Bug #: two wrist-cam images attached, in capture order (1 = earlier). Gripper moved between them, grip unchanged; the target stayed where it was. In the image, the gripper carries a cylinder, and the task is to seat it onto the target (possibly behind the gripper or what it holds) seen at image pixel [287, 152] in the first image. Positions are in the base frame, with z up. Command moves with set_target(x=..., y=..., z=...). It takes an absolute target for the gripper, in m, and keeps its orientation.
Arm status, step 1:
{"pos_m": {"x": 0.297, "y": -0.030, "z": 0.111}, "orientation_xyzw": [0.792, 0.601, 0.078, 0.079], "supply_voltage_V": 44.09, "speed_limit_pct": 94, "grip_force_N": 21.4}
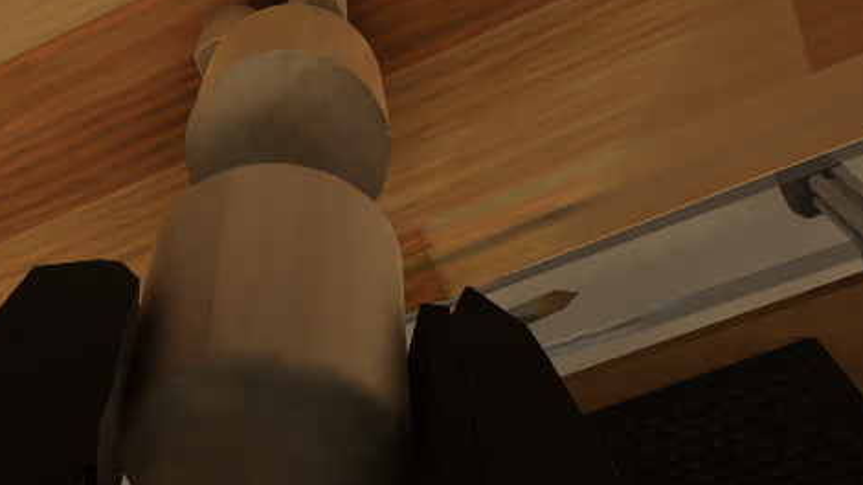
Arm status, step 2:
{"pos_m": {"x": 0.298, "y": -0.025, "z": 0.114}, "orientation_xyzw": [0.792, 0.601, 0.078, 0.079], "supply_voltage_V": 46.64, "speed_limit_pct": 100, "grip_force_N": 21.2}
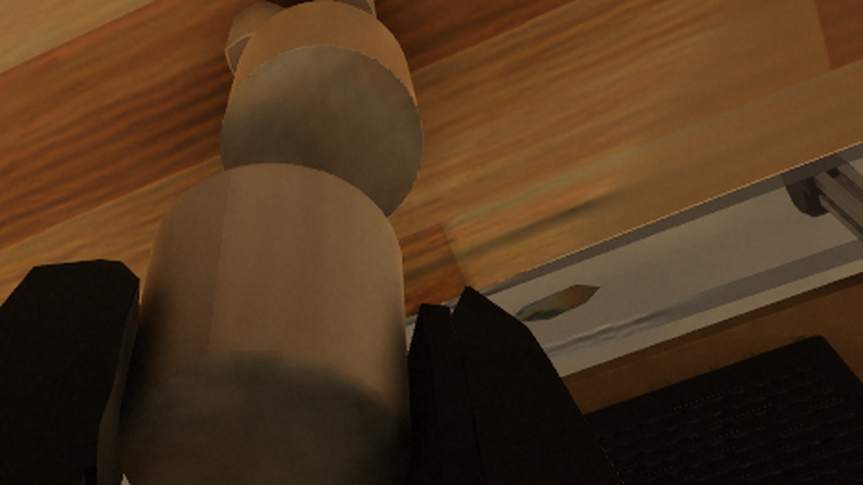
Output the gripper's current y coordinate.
-0.025 m
